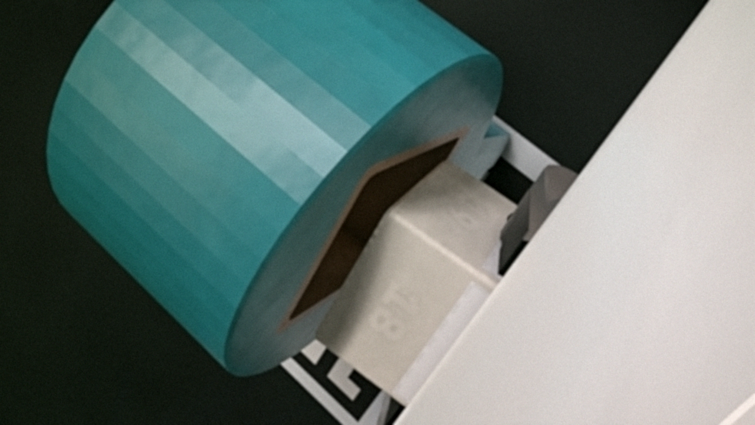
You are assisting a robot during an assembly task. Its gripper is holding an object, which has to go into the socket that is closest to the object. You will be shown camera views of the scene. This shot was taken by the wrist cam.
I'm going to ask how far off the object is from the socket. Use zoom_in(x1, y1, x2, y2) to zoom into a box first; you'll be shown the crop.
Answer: zoom_in(200, 85, 540, 425)
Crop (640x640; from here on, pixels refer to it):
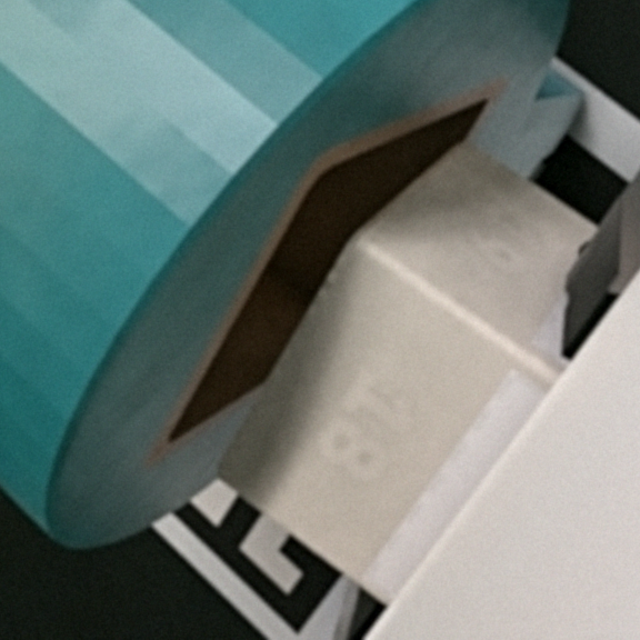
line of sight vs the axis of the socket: 76 degrees
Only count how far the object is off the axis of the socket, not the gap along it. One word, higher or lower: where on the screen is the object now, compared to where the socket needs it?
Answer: lower
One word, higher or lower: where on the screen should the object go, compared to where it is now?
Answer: higher
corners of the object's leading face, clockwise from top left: (352, 233), (465, 134), (335, 345), (208, 477)
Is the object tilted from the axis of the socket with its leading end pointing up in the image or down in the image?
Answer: down
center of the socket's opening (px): (334, 265)
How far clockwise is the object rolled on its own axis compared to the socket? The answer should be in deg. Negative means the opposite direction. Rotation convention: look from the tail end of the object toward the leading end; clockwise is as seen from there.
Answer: +1
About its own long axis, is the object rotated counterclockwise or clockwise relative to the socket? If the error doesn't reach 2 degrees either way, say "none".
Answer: none
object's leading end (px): (342, 298)
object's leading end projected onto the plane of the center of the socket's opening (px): (315, 275)
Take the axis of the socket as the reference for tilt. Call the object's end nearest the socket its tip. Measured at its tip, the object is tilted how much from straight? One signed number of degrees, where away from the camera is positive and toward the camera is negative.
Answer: -6°
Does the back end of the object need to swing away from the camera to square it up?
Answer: No
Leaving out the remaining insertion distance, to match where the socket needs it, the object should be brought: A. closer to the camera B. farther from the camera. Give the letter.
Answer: B
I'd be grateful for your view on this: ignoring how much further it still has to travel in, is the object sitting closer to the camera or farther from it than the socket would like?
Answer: closer
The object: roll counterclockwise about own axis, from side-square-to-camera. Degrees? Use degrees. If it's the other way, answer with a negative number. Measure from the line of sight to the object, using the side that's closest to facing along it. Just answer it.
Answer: +32
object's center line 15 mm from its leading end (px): (470, 389)
